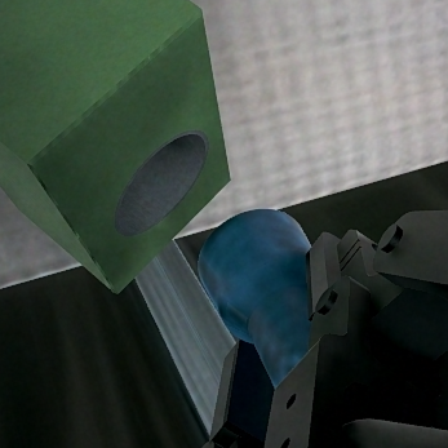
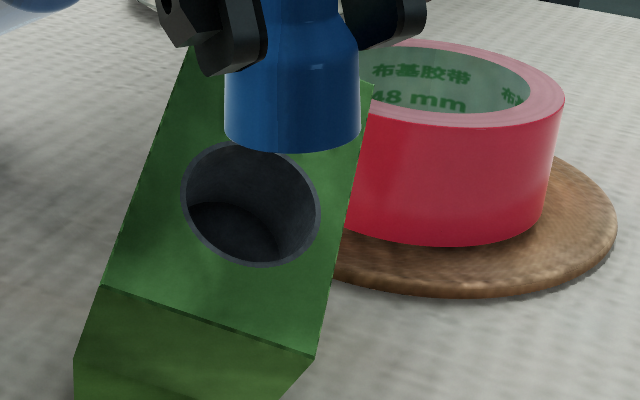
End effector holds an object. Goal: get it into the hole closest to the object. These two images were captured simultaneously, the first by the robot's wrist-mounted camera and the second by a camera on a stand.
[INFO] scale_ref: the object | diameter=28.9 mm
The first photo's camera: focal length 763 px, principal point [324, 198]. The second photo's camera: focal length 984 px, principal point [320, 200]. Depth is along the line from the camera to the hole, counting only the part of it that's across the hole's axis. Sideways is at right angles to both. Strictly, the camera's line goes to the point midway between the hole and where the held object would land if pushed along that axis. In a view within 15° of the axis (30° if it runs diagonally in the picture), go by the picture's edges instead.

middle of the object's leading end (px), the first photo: [252, 255]
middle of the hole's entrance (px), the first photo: [163, 183]
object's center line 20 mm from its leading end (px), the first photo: [278, 304]
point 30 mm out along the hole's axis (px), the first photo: [247, 251]
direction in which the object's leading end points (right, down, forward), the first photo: [-0.38, -0.52, 0.76]
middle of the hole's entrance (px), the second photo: [252, 201]
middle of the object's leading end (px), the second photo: [292, 128]
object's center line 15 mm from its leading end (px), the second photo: [292, 60]
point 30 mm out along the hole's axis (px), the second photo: [290, 132]
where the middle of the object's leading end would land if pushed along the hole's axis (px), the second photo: [251, 201]
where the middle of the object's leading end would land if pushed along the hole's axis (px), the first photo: [163, 184]
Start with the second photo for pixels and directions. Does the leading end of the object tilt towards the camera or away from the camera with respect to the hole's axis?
towards
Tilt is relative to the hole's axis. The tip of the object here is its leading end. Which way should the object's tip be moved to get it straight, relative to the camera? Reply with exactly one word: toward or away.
away
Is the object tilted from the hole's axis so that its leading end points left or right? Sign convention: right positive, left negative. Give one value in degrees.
28
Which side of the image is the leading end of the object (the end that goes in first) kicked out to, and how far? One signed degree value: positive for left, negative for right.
-28°
